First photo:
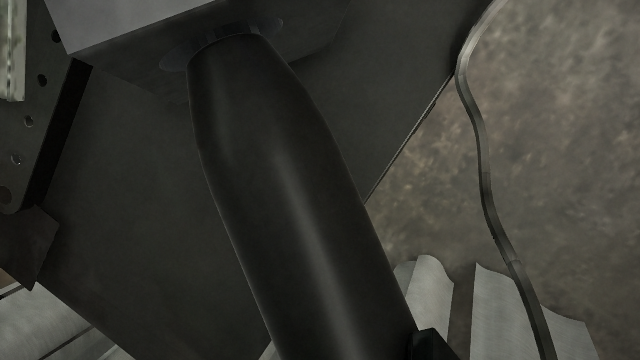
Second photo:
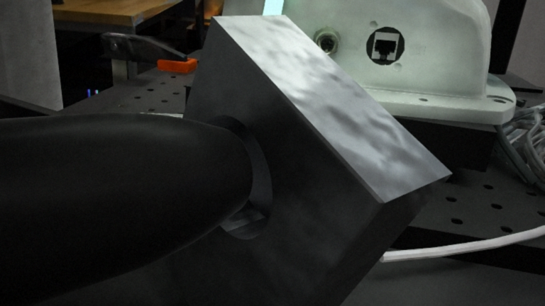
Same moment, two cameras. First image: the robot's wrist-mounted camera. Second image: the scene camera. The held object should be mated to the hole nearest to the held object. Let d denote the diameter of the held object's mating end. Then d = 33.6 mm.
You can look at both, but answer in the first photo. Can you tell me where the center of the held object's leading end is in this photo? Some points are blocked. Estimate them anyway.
[225, 51]

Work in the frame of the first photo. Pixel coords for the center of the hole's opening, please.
[222, 46]

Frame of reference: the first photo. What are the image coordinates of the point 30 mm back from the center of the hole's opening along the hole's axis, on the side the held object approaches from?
[259, 138]

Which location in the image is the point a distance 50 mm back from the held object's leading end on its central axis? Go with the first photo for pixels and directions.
[291, 210]

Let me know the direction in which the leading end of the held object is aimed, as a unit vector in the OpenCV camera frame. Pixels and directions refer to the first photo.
[-0.39, -0.92, 0.04]

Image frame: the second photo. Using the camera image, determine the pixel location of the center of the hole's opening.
[230, 177]

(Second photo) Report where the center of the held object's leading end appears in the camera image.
[227, 170]

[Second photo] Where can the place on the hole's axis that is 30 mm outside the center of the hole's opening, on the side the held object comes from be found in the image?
[139, 203]

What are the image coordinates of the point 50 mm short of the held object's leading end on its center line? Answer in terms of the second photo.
[55, 202]

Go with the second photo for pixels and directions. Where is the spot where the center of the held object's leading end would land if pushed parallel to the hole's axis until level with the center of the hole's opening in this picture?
[235, 167]

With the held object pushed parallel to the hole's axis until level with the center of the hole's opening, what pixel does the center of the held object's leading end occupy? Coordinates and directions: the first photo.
[221, 41]

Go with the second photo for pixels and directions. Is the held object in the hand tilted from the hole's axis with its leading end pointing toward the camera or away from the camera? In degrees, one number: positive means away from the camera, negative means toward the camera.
6.6

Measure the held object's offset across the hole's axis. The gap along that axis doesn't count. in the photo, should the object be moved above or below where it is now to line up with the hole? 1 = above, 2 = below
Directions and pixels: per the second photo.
2

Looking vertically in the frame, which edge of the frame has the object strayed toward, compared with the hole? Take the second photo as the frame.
The top edge

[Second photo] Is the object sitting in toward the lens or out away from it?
in

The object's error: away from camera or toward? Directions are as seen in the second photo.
Toward the camera.
